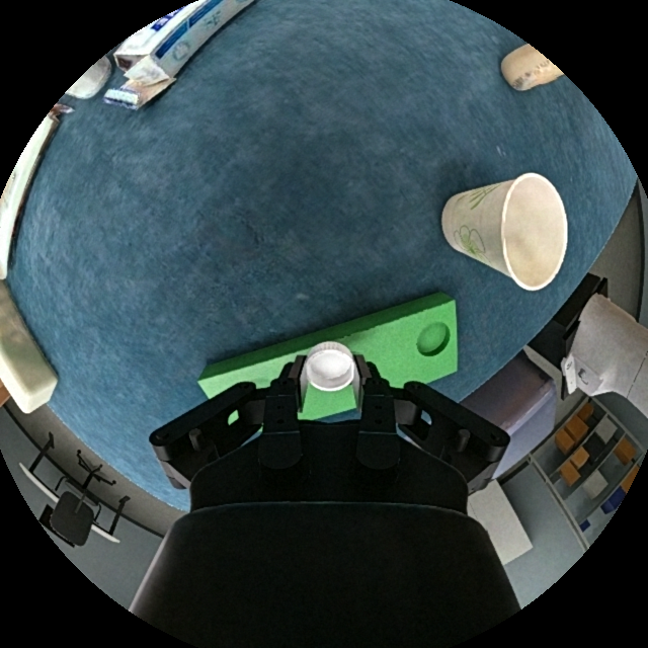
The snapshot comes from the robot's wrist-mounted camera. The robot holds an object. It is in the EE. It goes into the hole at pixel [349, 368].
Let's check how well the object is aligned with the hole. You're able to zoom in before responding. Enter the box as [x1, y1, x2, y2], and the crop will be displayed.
[260, 270, 400, 410]
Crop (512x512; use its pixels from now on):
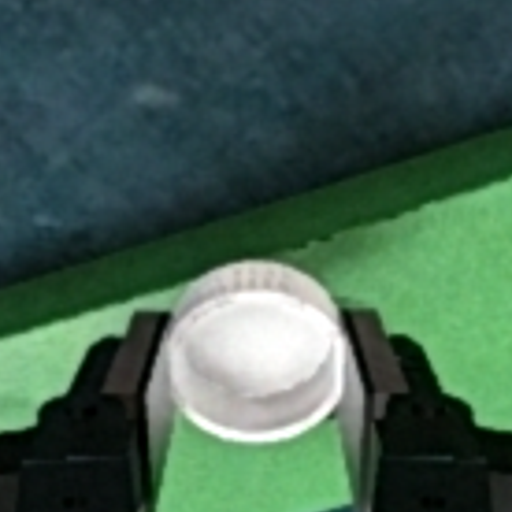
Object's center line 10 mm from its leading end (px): [256, 360]
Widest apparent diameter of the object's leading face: 164 px
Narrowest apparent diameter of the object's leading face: 136 px
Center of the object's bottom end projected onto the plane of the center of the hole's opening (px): [246, 277]
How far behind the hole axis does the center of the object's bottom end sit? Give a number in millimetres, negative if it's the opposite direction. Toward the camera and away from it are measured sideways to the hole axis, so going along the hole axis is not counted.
-25.5
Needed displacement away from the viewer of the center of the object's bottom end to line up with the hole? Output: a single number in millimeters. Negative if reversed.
25.5
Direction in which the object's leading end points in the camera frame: [0.02, -0.42, 0.91]
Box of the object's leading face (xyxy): [174, 258, 338, 394]
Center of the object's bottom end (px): [256, 329]
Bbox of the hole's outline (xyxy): [250, 297, 398, 419]
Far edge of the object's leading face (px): [273, 393]
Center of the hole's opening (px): [325, 361]
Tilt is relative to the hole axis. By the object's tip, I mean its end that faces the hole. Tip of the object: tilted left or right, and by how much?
Right by 6°
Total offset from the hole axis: 28.3 mm
